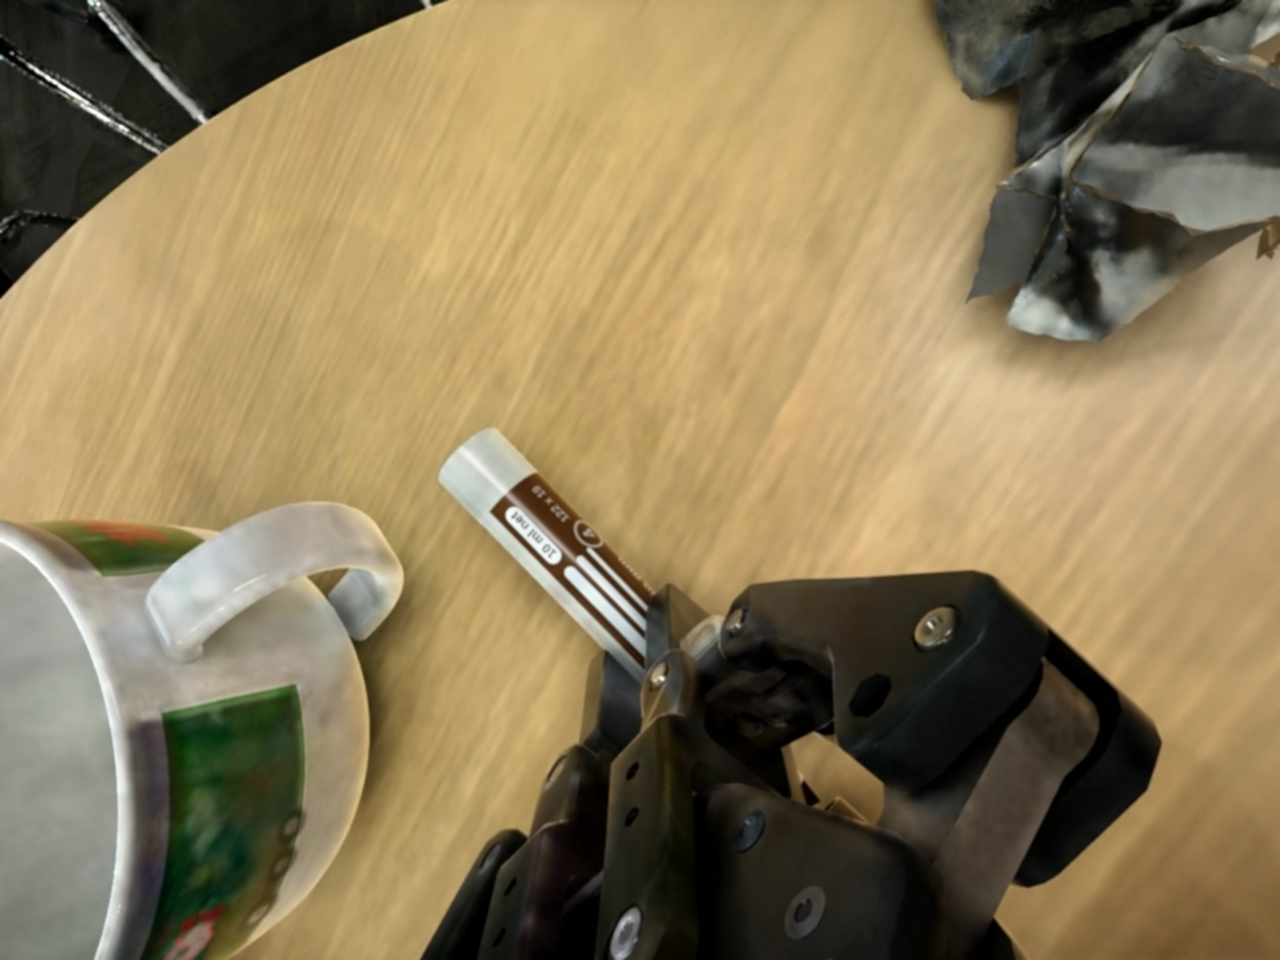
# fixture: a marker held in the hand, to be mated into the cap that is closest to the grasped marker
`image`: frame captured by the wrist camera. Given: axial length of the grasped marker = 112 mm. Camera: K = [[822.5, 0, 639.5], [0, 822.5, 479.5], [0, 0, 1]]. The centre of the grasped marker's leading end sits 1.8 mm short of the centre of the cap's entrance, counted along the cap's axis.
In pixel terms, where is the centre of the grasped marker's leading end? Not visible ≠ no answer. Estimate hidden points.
(815, 808)
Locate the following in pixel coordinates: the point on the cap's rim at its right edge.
(837, 798)
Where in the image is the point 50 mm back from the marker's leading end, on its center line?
(655, 644)
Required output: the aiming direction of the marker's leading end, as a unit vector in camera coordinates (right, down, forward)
[0.70, 0.70, -0.12]
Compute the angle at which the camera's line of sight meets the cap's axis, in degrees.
86°
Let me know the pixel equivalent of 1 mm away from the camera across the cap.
0.3
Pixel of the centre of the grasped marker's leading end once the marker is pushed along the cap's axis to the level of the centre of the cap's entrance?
(821, 814)
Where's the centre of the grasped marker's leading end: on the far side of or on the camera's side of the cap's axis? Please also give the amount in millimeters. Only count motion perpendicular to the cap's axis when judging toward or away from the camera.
Hard to tell from this view: somewhere between 10.0 mm to the camera's side and 3.0 mm to the far side. I'd look again from closer, or from another side.
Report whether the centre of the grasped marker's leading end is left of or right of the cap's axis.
right
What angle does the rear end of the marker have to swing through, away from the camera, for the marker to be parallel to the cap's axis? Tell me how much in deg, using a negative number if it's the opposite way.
13
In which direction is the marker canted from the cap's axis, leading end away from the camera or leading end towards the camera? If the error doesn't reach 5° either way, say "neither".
away
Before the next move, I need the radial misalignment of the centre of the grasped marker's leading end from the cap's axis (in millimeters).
2.1 mm
